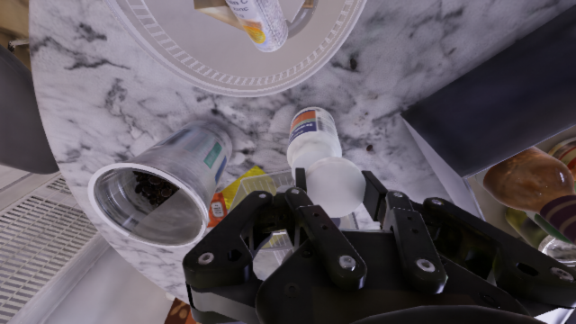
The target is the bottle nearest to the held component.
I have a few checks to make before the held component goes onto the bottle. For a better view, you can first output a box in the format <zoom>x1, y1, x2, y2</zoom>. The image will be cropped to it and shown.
<zoom>260, 130, 400, 270</zoom>
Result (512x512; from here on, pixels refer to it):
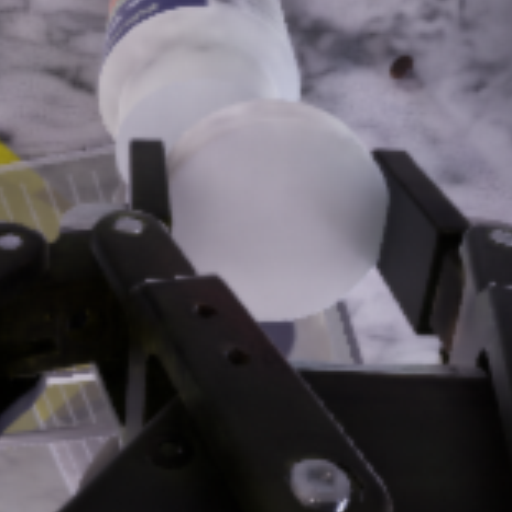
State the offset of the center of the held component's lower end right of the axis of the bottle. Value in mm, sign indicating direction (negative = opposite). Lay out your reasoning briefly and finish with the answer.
Leading end at (263, 201), bottle at (201, 153)
Gap along the axis ≈ 20.5 mm
Pushed straight on, it lands at (255, 145)
Its miss has a component of 54.6 px right
Scale that way ≈ 4.33 px/mm
Offset = 54.6 / 4.33 = 12.6 mm
Answer: 12.6
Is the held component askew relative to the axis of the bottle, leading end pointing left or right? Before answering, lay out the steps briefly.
Leading end at (263, 201)
10 mm back along its center line: (271, 225)
If it were straight, that would be at (268, 233)
The difference has a component of 3.4 px right
At about 5.11 px/mm, that's 3.4 / 5.11 = 0.7 mm
Its tail end leans asin(0.7 / 10) = 4° that way, so its leading end points left
Answer: Left
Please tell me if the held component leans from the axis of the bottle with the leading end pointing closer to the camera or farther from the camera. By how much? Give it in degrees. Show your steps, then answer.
If it were straight, the held component would be seen about 40° from end-on
It's seen about 29° from end-on
Its tail end leans 40 - 29 = 11° closer to the camera, so its leading end points farther from the camera
Answer: Farther, 11°
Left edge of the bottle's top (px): (115, 161)
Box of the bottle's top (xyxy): [114, 79, 289, 218]
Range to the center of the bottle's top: 18.7 cm
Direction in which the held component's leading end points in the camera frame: [0.04, -0.37, 0.93]
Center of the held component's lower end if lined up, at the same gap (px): (204, 209)
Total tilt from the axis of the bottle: 12°
